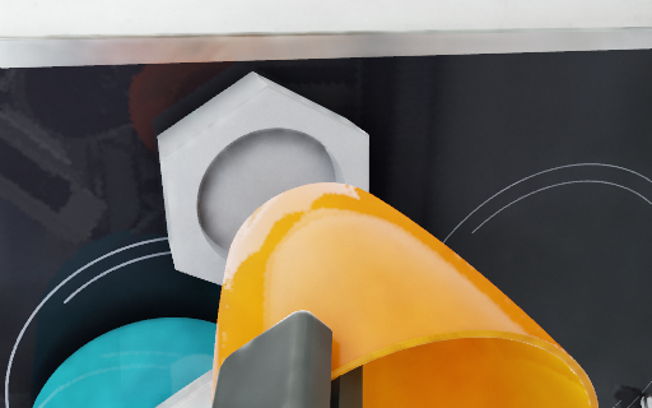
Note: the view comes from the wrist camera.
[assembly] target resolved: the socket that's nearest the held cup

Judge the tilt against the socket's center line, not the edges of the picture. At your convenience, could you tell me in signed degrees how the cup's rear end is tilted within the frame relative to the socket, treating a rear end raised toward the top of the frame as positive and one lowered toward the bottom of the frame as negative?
-10°

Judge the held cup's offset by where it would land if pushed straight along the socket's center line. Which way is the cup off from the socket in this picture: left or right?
left

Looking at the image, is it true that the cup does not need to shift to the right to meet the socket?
No

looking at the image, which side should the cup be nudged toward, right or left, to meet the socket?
right

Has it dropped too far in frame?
No
